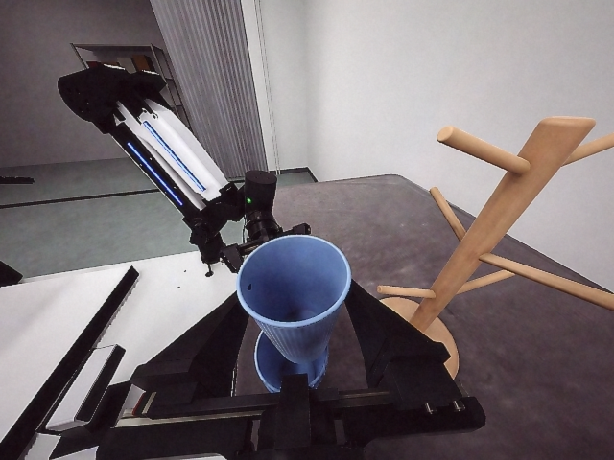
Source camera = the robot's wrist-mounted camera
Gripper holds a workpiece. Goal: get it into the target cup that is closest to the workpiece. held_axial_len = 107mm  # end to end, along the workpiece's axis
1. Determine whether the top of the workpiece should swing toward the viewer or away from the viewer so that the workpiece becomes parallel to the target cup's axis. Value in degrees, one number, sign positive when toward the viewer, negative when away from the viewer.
0.5

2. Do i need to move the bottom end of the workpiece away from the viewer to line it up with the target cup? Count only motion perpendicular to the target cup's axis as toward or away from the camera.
No

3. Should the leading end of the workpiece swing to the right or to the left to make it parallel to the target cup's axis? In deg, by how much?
0.9° left

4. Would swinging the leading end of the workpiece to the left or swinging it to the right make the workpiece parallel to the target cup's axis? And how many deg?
0.9° left
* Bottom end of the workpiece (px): x=302, y=333
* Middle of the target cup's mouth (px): x=292, y=345
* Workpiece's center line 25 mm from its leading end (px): x=301, y=322
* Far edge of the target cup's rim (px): x=288, y=312
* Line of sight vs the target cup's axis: 20.6°
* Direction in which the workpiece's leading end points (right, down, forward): [0.05, 0.80, 0.60]

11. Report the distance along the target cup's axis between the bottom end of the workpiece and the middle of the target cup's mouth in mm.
Can't tell exactly from this far: about 9 to 33 mm. A closer look would help.
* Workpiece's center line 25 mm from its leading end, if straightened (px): x=301, y=323
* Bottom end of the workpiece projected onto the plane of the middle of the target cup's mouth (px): x=303, y=339
